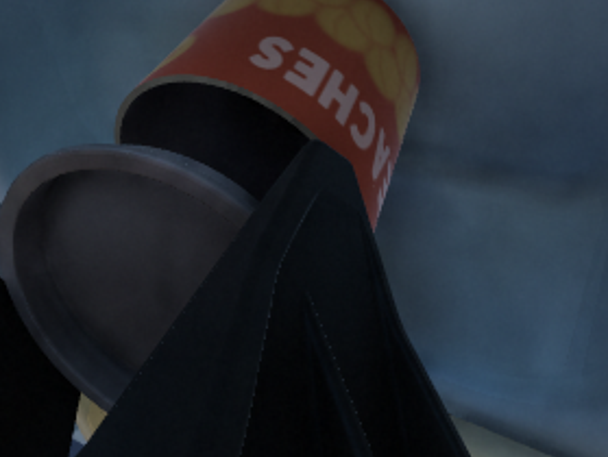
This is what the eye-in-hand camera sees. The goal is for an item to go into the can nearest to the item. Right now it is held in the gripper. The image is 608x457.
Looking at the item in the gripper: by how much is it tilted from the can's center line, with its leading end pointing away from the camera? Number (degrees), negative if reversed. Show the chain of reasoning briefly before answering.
If it were straight, the item would be seen about 64° from end-on
It's seen about 52° from end-on
Its back end leans 64 - 52 = 12° toward the camera, so its leading end points away from the camera
Answer: 12
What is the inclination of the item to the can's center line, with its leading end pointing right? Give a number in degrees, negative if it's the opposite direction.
-1
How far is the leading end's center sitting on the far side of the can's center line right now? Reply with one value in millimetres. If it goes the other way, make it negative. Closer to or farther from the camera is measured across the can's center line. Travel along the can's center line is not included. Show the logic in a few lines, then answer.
Leading end at (168, 279), can at (229, 190)
Gap along the axis ≈ 25.8 mm
Pushed straight in, it lands at (229, 181)
Its miss has a component of 8.1 px toward the camera
Scale that way ≈ 2.7 px/mm
Offset = 8.1 / 2.7 = 3.0 mm
Answer: -3.0
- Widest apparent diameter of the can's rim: 274 px
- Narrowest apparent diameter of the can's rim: 159 px
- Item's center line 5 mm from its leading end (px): (156, 299)
